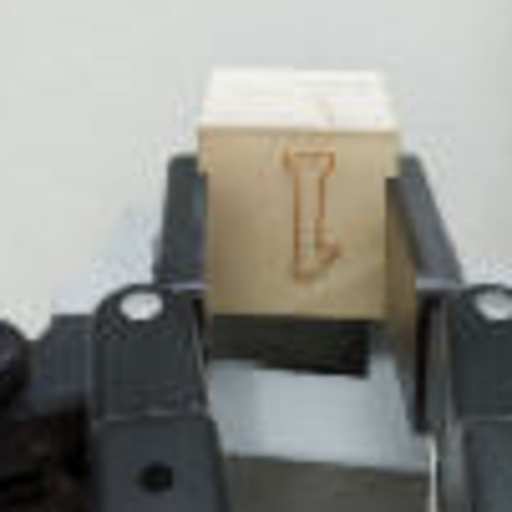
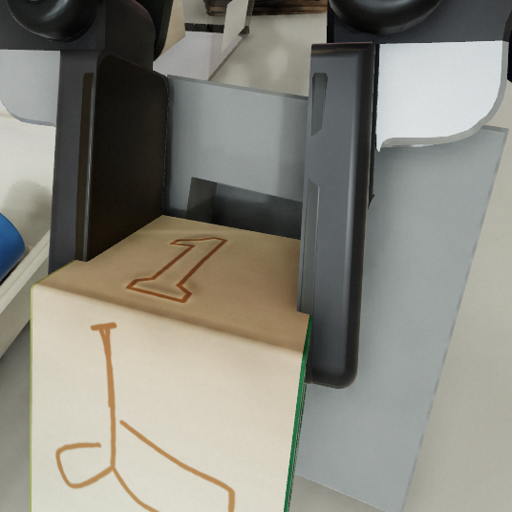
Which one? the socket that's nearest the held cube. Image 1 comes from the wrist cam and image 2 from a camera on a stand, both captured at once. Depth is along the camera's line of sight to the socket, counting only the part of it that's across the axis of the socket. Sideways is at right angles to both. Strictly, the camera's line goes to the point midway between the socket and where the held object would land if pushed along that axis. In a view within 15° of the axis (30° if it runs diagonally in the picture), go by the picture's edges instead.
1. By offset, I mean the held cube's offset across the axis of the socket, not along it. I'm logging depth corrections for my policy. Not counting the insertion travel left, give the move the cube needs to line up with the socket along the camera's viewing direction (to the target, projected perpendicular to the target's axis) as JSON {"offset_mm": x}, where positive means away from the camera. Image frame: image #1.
{"offset_mm": -4.5}
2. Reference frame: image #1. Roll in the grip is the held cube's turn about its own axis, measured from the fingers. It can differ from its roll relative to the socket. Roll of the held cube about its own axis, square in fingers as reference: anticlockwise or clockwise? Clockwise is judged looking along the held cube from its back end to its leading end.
clockwise
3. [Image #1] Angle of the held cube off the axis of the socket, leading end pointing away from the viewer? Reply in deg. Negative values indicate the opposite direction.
-1
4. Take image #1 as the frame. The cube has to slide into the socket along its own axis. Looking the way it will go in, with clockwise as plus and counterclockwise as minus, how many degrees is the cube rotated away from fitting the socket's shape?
-4°
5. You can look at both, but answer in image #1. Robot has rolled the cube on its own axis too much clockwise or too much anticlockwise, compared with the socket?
anticlockwise
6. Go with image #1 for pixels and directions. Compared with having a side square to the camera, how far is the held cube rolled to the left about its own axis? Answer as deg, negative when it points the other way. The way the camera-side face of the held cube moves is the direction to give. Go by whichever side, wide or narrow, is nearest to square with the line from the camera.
0
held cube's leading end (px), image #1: (296, 270)
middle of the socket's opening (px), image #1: (272, 314)
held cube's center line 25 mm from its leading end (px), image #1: (296, 123)
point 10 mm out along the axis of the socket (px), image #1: (272, 256)
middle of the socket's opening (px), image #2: (257, 276)
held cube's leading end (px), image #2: (226, 308)
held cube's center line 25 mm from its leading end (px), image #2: (165, 414)
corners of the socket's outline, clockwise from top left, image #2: (191, 176), (363, 216), (326, 380), (169, 326)
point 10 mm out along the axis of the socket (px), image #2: (244, 301)
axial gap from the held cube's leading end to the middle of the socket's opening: 5.3 mm
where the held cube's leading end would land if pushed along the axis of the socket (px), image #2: (234, 295)
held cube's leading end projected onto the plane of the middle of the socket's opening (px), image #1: (296, 300)
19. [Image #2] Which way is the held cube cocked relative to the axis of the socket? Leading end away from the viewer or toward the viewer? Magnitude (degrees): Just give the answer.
toward, 1°
